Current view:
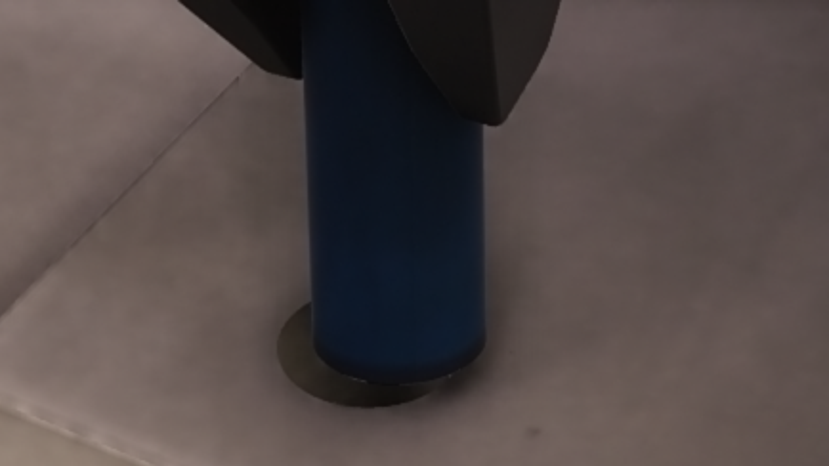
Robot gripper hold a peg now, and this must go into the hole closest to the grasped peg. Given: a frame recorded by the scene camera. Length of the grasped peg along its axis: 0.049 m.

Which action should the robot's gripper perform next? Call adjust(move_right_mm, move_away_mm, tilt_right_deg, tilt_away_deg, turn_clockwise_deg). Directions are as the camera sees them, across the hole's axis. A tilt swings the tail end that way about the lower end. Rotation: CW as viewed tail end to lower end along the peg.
adjust(-2.8, 1.7, 1, -8, 0)
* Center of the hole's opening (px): (369, 346)
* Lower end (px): (399, 341)
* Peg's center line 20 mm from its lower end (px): (394, 153)
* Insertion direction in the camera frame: [0.06, 0.74, 0.67]
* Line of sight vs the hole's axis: 49 degrees
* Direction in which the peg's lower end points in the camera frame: [0.07, 0.82, 0.56]
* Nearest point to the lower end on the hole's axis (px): (369, 329)
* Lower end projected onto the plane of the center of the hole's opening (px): (399, 358)
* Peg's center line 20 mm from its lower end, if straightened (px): (398, 172)
